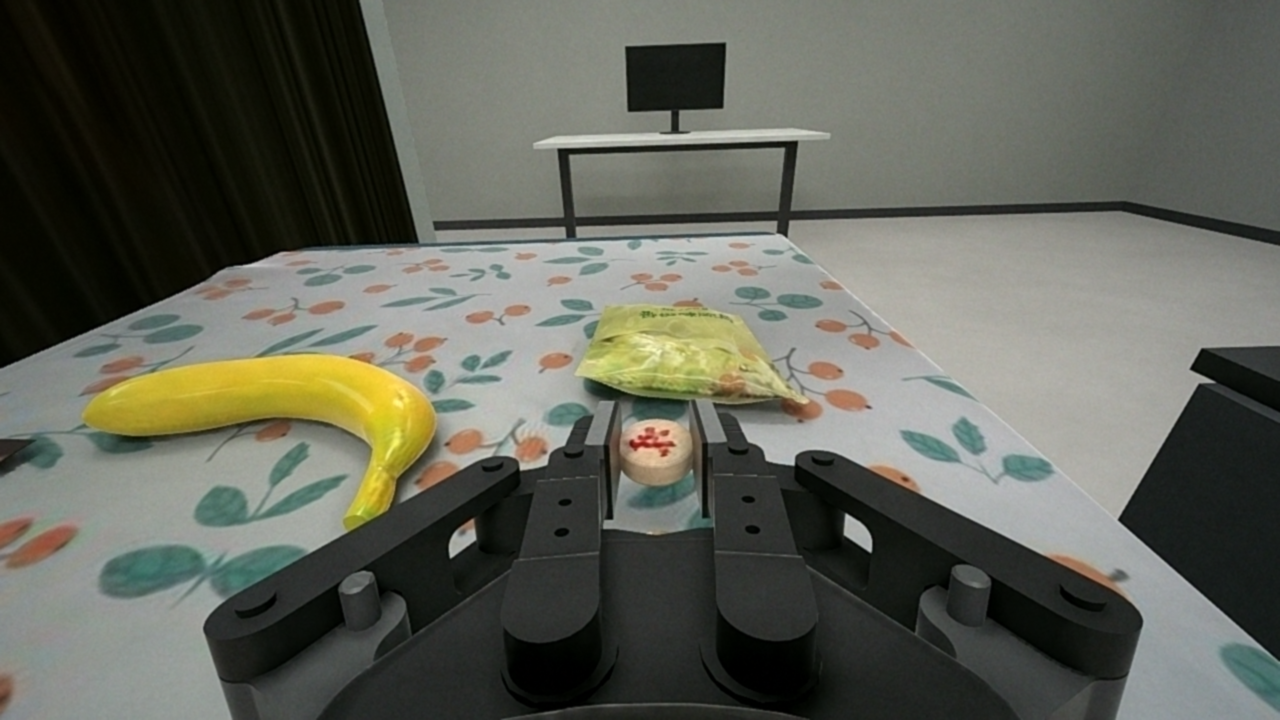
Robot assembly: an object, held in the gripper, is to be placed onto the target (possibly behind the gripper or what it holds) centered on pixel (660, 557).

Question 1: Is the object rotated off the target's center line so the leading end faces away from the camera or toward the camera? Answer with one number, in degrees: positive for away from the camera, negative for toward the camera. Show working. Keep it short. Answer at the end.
Leading end at (656, 462)
10 mm back along its center line: (655, 437)
If it were straight, that would be at (656, 438)
The difference has a component of 0.2 px away from the camera
At about 1.9 px/mm, that's 0.2 / 1.9 = 0.1 mm
Its back end leans asin(0.1 / 10) = 1° that way, so its leading end points toward the camera
=> -1
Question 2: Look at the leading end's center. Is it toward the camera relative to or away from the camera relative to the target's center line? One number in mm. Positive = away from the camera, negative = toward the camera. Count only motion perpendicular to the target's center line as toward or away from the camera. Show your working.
Leading end at (656, 462), target at (660, 557)
Gap along the axis ≈ 28.0 mm
Pushed straight on, it lands at (657, 523)
Its miss has a component of 34.0 px away from the camera
Scale that way ≈ 2.32 px/mm
Offset = 34.0 / 2.32 = 14.7 mm
=> 14.7
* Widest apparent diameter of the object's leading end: 75 px
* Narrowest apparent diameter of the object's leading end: 48 px
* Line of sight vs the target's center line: 40°
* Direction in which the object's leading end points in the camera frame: [0.04, 0.89, 0.46]
